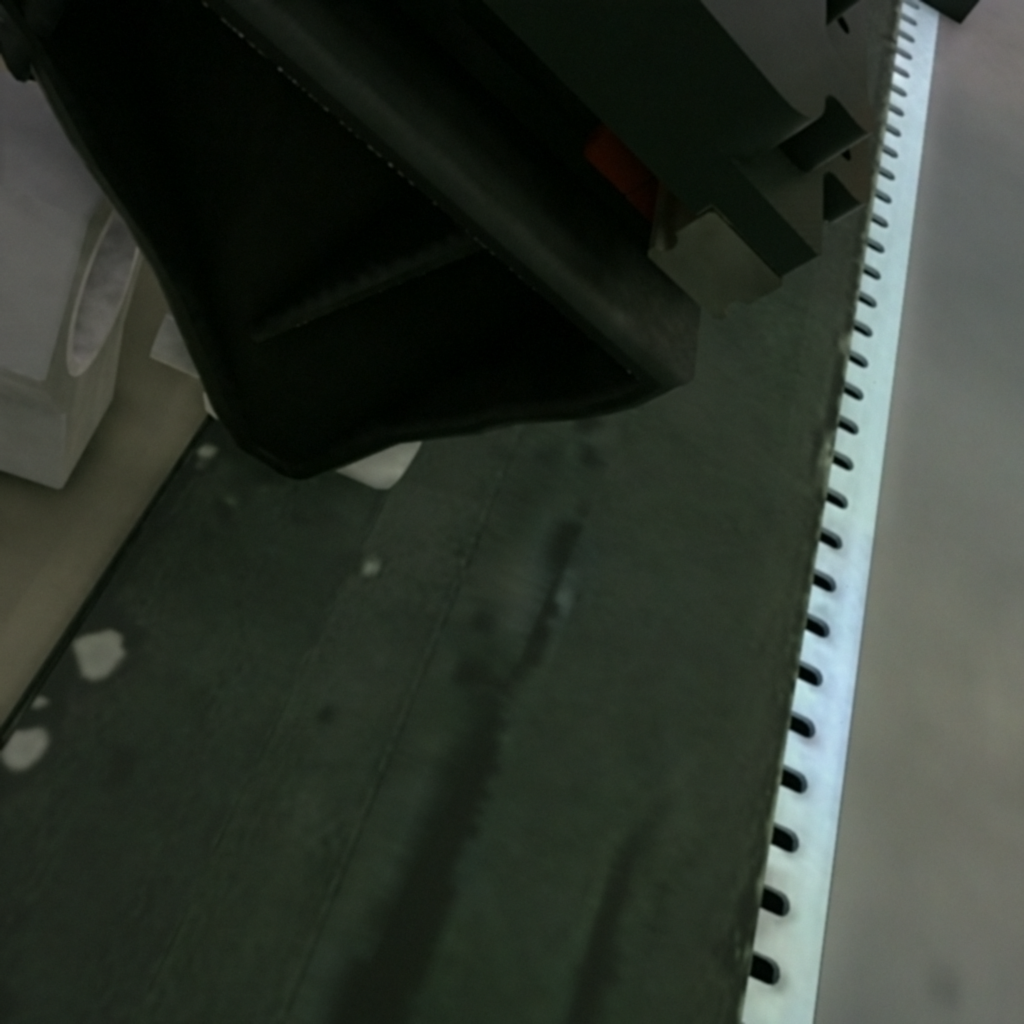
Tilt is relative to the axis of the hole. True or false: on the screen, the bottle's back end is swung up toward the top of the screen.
False

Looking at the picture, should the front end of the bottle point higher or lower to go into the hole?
lower

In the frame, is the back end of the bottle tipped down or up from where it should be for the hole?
down

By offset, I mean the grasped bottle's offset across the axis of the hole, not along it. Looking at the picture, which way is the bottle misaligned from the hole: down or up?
Down

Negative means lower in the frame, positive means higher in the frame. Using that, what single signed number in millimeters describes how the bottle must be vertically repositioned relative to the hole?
+2.1 mm

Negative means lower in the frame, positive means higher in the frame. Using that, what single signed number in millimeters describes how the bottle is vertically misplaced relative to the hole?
-2.1 mm

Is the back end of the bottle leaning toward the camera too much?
No

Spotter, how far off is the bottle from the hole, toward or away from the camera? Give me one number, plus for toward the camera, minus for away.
-4.8 mm

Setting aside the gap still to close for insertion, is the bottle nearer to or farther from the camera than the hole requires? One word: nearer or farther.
farther
